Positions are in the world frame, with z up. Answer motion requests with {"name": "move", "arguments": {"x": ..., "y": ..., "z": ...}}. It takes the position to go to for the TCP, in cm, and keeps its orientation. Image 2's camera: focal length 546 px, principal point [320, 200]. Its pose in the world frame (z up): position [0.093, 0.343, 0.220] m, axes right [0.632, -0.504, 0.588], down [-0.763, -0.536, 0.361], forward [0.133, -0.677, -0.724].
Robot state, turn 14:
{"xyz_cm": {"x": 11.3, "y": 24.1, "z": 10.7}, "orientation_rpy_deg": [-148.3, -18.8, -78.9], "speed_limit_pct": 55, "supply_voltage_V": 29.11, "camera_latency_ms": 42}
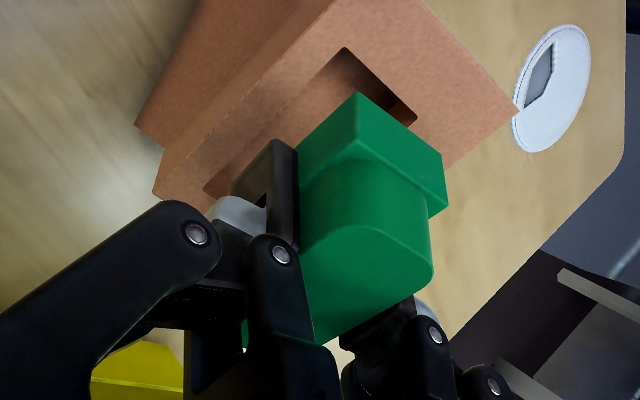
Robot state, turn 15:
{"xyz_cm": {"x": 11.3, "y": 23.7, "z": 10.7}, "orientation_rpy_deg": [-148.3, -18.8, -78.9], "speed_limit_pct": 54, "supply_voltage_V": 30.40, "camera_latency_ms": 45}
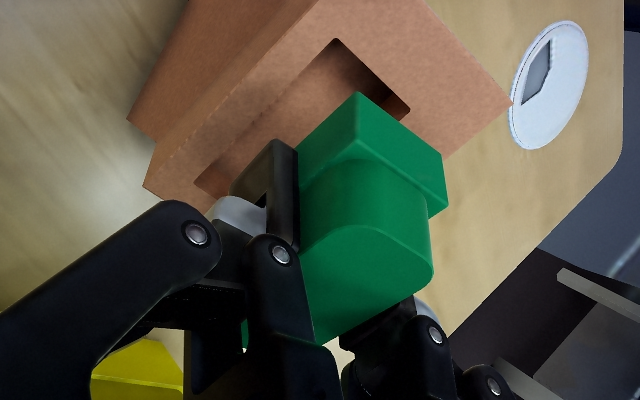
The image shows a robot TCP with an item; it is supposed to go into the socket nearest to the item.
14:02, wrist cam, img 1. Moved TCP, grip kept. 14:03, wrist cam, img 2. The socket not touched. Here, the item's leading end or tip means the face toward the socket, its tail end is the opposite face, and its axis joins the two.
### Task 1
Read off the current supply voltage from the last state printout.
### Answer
30.40 V
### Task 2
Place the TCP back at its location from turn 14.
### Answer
{"name": "move", "arguments": {"x": 11.3, "y": 24.1, "z": 10.7}}
